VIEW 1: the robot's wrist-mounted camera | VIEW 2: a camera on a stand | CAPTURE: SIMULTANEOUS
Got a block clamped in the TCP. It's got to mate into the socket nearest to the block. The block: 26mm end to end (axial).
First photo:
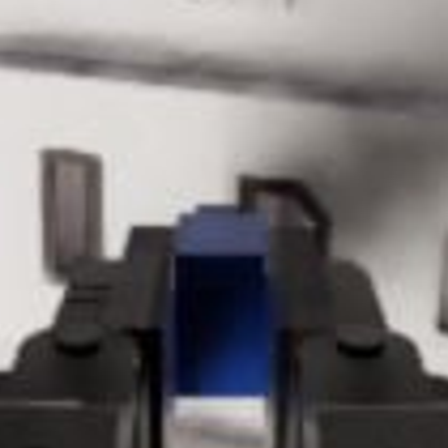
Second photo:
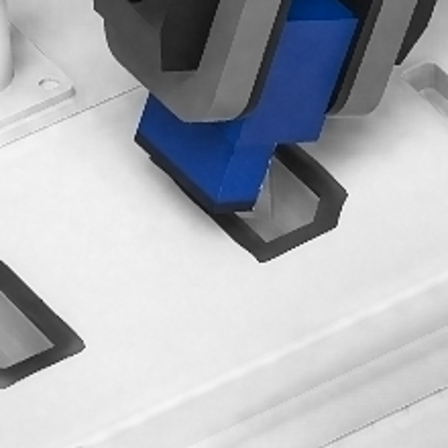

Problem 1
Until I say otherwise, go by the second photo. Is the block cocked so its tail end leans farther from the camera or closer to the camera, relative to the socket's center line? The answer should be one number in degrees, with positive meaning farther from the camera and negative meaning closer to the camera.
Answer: 12

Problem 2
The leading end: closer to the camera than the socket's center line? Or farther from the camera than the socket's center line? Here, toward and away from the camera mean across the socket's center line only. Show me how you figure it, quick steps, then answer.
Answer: The second photo: leading end at (199,174), socket at (258,185)
The first photo: leading end at (221,256), socket at (281,254)
Let g be the gap along the axis, d the offset away from the second photo's camera, and s the offset to the right in the second photo
s ≈ -6.7 mm
In the second photo it looks 1.6 mm out along the axis: 0.77 g + 0.64 d = 1.6
In the first photo it looks 6.9 mm out along the axis: 0.48 g - 0.86 d - 0.16 s = 6.9
Solving: g = 5.3 mm, d = -3.8 mm
Answer: closer

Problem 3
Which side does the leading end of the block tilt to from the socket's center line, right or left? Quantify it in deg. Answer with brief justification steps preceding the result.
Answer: Leading end at (199,174)
10 mm back along its center line: (224,99)
If it were straight, that would be at (195,106)
The difference has a component of 29.7 px right
At about 8.81 px/mm, that's 29.7 / 8.81 = 3.4 mm
Its tail end leans asin(3.4 / 10) = 20° that way, so its leading end points left
Answer: left, 20 deg

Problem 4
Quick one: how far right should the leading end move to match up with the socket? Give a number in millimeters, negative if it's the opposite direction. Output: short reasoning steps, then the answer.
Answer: Leading end at (199,174), socket at (258,185)
Gap along the axis ≈ 5.2 mm
Pushed straight in, it lands at (201,209)
Its miss has a component of 58.3 px left
Scale that way ≈ 8.67 px/mm
Offset = 58.3 / 8.67 = 6.7 mm
Answer: 6.7

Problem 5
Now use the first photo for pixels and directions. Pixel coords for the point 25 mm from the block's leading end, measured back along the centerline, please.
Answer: (220,324)

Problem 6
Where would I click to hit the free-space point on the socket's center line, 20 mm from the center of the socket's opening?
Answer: (229,300)

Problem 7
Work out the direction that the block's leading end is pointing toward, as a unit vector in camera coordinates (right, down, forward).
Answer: [0.03, -0.18, 0.98]

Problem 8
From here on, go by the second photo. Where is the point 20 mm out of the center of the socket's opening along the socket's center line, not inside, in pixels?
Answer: (251,49)

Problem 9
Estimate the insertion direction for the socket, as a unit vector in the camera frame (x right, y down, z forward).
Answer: [0.05, 0.80, 0.60]

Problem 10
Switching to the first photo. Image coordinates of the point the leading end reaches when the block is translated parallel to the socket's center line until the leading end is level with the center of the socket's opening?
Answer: (234,245)
